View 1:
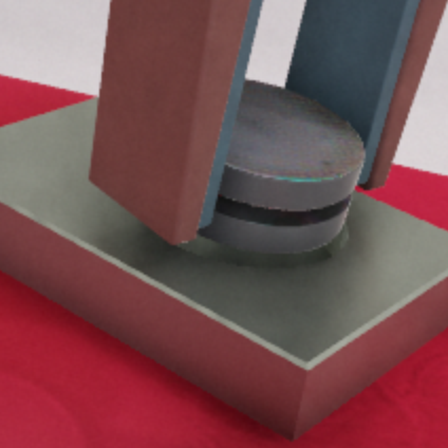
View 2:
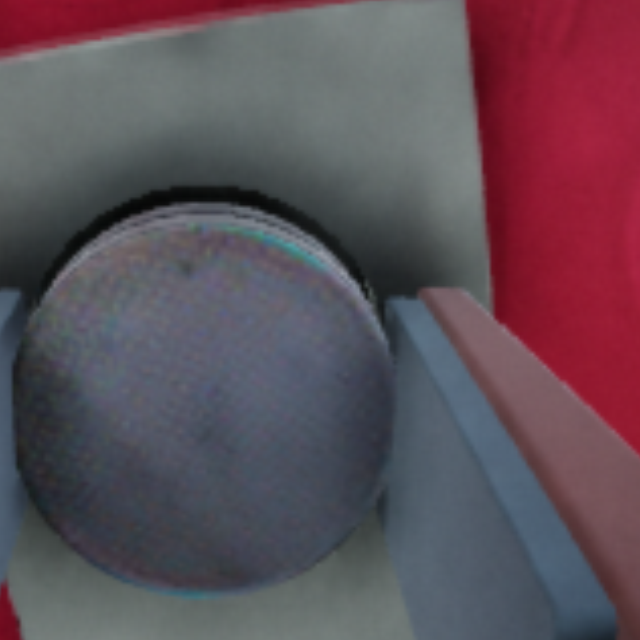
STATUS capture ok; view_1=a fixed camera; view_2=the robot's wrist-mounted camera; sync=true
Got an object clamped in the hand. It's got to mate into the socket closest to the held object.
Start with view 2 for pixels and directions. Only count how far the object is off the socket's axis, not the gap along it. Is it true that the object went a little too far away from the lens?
Yes
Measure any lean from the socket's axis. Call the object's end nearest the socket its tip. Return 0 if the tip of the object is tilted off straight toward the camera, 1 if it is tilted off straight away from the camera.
1
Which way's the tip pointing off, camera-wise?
Away from the camera.
